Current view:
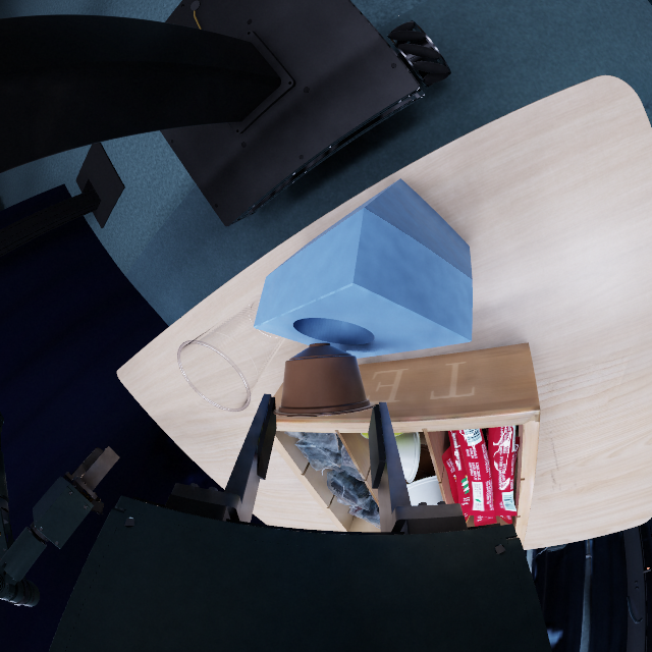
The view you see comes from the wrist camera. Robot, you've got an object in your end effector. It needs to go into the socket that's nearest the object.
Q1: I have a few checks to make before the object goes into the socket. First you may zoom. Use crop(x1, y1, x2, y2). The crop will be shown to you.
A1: crop(220, 270, 420, 470)
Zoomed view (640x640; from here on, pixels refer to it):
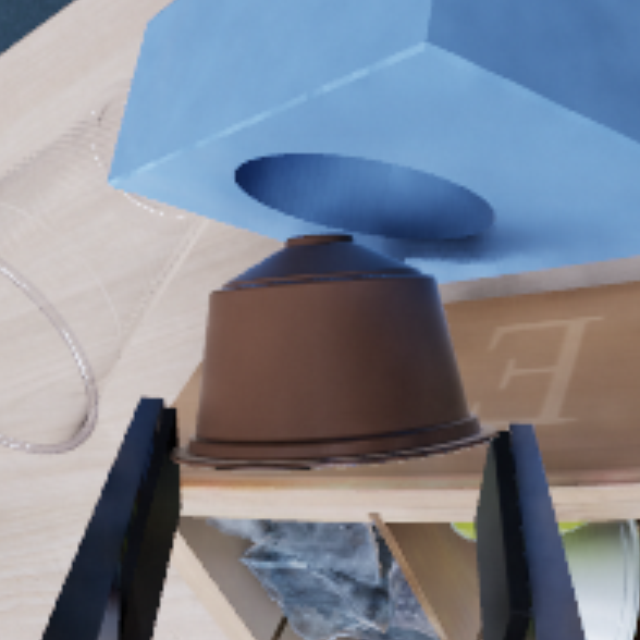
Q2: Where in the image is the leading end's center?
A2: (318, 236)
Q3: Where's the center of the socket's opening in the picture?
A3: (363, 200)
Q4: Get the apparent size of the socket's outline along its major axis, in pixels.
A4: 263
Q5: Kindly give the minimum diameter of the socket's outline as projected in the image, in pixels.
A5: 75
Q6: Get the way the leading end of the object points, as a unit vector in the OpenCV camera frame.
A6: [-0.08, -0.99, 0.14]
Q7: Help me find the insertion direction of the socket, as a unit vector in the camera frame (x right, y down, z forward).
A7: [0.17, -0.94, 0.29]
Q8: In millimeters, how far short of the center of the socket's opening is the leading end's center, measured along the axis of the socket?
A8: 7.2 mm
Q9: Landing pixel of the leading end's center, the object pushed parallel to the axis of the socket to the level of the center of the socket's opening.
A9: (326, 195)
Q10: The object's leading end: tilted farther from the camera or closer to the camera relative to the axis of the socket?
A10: closer
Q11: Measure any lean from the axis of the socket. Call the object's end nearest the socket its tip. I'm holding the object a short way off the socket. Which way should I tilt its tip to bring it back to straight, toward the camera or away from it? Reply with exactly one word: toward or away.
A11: away
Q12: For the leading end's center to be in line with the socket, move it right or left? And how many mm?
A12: 6.4 mm right
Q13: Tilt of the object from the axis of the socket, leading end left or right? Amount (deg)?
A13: 14° left
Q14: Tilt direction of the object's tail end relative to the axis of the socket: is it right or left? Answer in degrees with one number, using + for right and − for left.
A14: 14
